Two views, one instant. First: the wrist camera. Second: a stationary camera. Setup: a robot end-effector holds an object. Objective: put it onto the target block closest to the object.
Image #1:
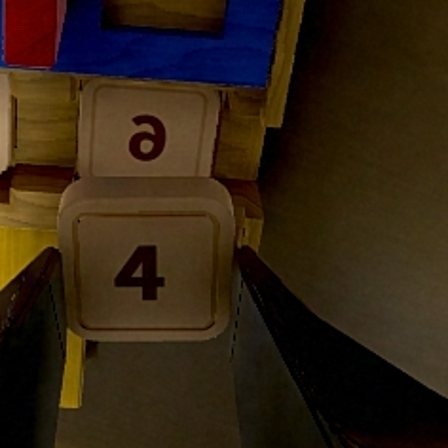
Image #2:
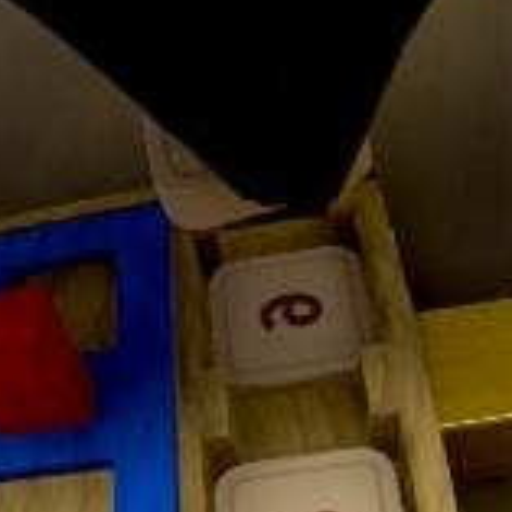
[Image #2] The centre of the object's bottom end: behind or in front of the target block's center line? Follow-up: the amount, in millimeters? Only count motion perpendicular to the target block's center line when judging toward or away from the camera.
0.0 mm
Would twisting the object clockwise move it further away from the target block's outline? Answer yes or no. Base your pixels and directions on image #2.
No
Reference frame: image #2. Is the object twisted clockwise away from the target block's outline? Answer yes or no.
No
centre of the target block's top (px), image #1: (146, 137)
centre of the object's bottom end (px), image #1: (146, 248)
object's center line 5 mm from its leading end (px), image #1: (146, 264)
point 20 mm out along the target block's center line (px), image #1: (146, 191)
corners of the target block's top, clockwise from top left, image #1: (80, 69), (224, 80), (207, 200), (74, 190)
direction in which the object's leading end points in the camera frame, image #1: [0.02, -0.47, 0.89]
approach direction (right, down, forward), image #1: [0.02, -0.52, 0.85]
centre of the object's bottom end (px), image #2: (256, 143)
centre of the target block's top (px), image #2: (289, 311)
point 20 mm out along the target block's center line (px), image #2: (274, 230)
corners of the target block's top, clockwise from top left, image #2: (204, 264), (357, 239), (385, 366), (213, 392)
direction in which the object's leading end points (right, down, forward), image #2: [0.32, 0.54, 0.78]
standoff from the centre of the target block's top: 37.5 mm
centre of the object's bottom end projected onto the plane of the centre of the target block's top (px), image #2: (289, 312)
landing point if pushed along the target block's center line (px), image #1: (146, 137)
